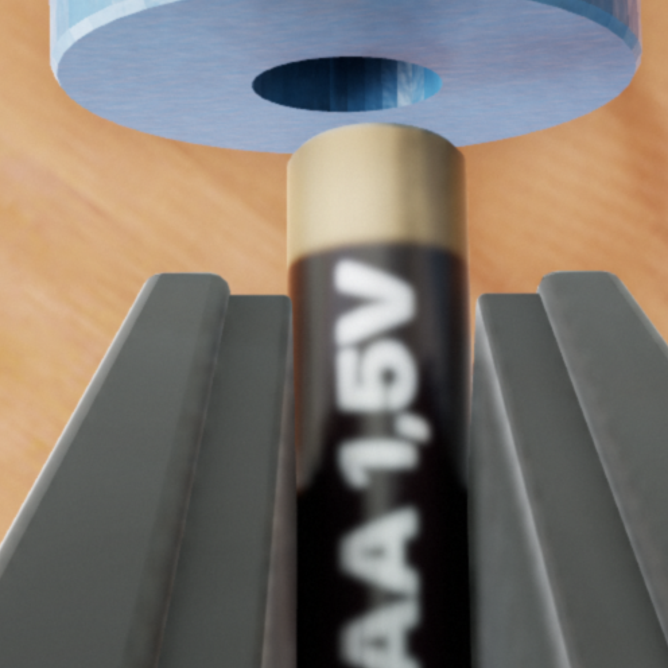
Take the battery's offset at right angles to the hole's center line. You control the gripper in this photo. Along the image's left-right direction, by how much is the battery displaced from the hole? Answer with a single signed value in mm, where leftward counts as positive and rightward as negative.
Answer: -2 mm

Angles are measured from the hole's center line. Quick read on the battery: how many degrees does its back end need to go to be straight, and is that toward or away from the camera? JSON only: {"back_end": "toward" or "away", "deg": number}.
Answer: {"back_end": "away", "deg": 12}

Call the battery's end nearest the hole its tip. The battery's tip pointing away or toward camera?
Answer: away

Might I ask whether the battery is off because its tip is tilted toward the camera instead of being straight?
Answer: No

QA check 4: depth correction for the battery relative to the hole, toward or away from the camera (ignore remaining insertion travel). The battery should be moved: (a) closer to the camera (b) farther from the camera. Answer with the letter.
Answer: b

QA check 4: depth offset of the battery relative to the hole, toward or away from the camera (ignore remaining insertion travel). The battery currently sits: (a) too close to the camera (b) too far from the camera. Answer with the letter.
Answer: a
